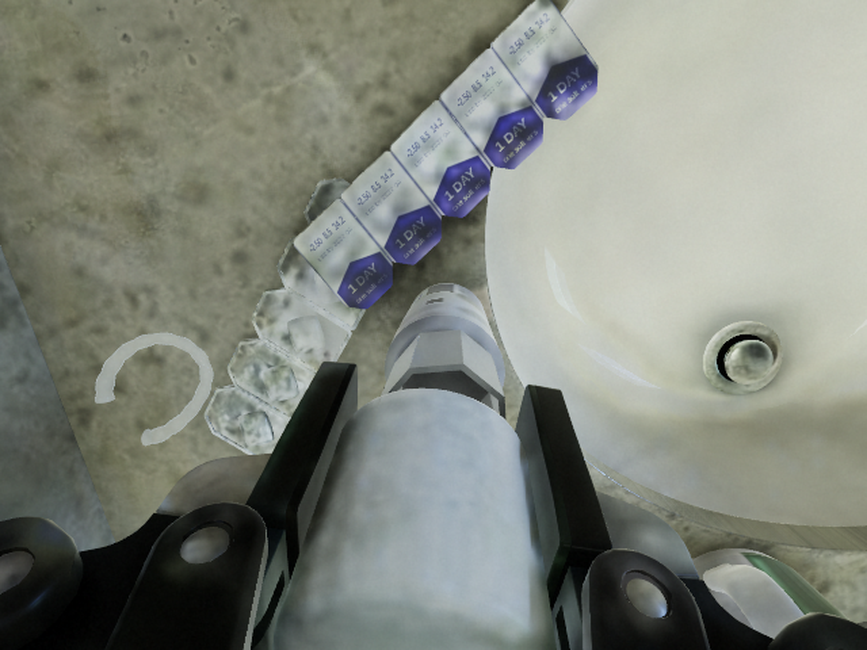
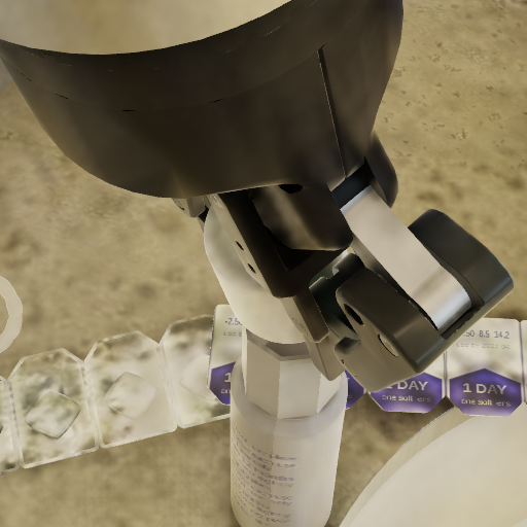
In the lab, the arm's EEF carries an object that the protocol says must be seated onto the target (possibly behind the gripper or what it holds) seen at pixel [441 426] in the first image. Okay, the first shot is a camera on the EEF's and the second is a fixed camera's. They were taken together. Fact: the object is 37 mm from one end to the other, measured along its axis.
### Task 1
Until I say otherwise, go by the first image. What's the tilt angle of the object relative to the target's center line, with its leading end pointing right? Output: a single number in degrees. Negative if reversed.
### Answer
+1
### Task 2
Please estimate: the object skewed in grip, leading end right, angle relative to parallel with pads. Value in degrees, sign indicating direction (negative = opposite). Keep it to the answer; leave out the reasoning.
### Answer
+1
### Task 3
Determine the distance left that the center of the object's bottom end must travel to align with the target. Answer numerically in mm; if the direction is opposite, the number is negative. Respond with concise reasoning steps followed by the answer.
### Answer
Leading end at (431, 458), target at (441, 426)
Gap along the axis ≈ 13.4 mm
Pushed straight on, it lands at (434, 427)
Its miss has a component of 7.5 px left
Scale that way ≈ 4.56 px/mm
Offset = 7.5 / 4.56 = 1.6 mm
So: -1.6
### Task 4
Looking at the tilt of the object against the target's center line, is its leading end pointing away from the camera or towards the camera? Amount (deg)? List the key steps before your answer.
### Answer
If it were straight, the object would be seen about 29° from end-on
It's seen about 44° from end-on
Its back end leans 44 - 29 = 15° away from the camera, so its leading end points towards the camera
So: Towards, 15 degrees
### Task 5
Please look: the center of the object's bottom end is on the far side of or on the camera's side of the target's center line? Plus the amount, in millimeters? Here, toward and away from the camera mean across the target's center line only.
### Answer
Far side, 0.3 mm
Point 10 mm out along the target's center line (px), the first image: (440, 448)
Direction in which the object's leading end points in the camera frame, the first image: [0.08, -0.45, 0.89]
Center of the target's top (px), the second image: (294, 316)
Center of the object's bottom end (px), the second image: (291, 286)
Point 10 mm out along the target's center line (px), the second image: (295, 296)
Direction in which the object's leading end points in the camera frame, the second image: [0.18, 0.43, 0.88]
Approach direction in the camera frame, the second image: [-0.02, 0.58, 0.81]
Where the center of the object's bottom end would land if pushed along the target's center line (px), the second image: (289, 313)
